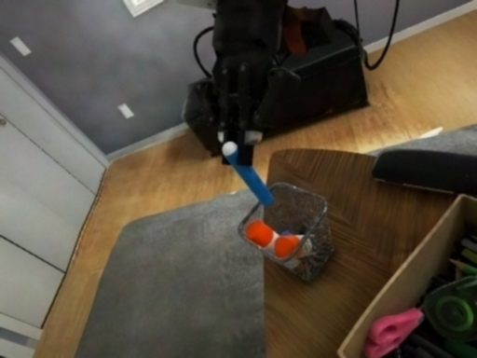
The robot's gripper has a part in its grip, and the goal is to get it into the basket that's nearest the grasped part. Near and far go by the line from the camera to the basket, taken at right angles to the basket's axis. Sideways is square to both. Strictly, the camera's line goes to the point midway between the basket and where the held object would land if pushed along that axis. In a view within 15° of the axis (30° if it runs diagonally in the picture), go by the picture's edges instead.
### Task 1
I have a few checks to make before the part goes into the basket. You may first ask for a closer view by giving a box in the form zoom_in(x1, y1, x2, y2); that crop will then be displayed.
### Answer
zoom_in(190, 140, 370, 320)
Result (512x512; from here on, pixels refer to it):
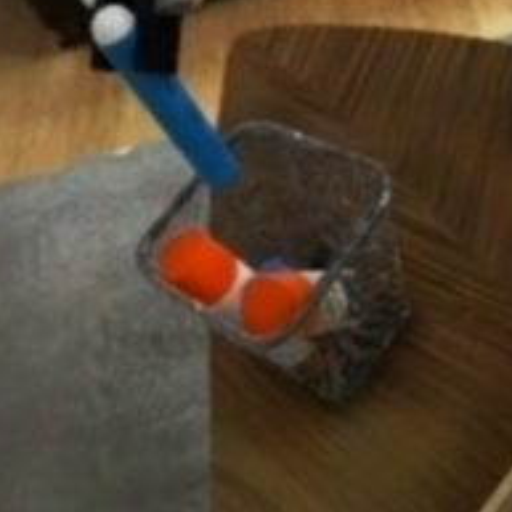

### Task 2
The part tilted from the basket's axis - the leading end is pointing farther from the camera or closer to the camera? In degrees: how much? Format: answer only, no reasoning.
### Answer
0°

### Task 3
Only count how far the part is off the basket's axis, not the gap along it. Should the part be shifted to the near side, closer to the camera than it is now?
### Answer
Yes

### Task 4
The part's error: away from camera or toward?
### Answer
Away from the camera.

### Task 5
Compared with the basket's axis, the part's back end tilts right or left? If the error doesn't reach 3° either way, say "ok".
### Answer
ok
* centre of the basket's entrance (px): (255, 221)
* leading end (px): (220, 173)
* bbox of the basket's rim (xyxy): [130, 119, 392, 349]
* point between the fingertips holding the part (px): (133, 72)
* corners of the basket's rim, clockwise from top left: (244, 119), (392, 178), (267, 349), (130, 260)
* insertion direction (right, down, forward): [0.47, 0.62, 0.64]
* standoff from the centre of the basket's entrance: 20.4 mm
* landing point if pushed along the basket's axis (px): (238, 198)
